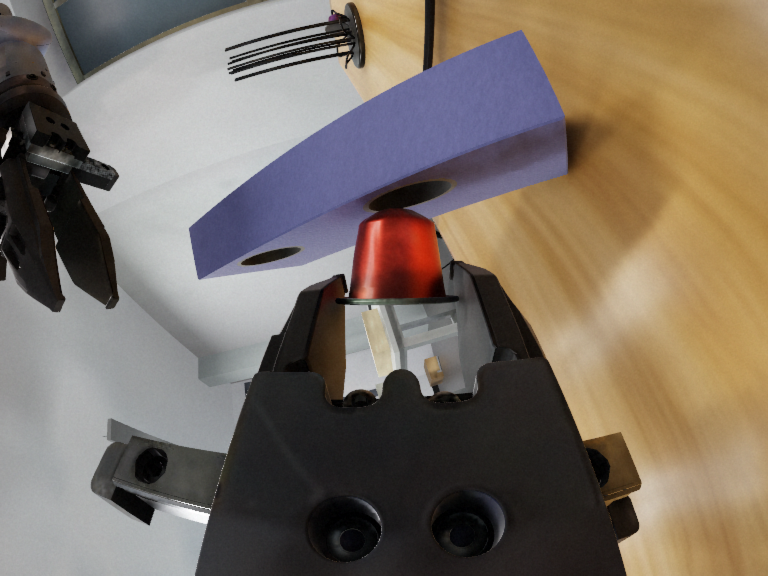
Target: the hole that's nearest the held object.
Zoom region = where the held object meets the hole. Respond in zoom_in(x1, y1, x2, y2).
zoom_in(270, 150, 500, 380)
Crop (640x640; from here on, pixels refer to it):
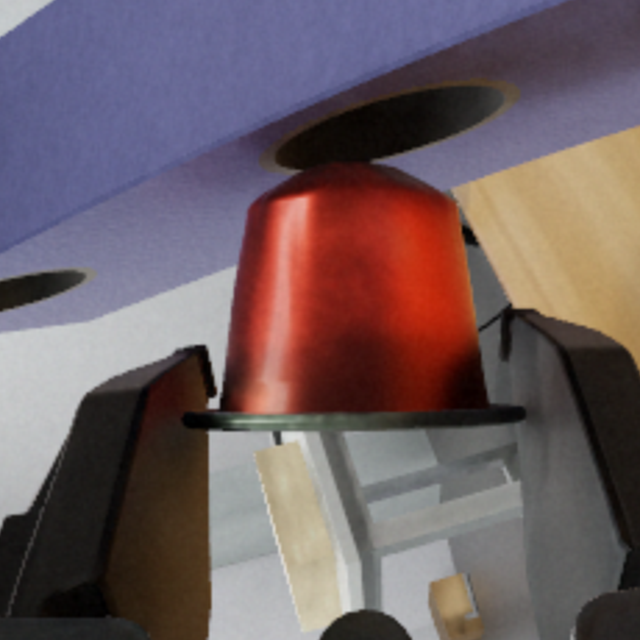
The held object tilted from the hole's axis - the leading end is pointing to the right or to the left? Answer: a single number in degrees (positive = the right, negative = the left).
14
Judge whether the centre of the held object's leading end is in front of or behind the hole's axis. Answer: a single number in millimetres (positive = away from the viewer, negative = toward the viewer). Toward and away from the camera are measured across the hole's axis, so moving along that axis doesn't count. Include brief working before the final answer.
Leading end at [349, 173], hole at [390, 130]
Gap along the axis ≈ 4.6 mm
Pushed straight in, it lands at [338, 134]
Its miss has a component of 9.7 px toward the viewer
Scale that way ≈ 2.1 px/mm
Offset = 9.7 / 2.1 = 4.6 mm
So: -4.6
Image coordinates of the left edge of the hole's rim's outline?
[275, 162]
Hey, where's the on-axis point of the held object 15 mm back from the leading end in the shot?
[352, 309]
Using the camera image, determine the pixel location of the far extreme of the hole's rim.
[394, 154]
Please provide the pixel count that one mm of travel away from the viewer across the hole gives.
2.0
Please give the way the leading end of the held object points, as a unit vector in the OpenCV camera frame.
[-0.02, -1.00, 0.00]
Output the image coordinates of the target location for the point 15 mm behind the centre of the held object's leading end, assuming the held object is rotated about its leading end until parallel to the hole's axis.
[385, 304]
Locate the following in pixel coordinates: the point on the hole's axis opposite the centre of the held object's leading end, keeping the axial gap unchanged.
[401, 167]
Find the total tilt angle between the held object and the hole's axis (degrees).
14
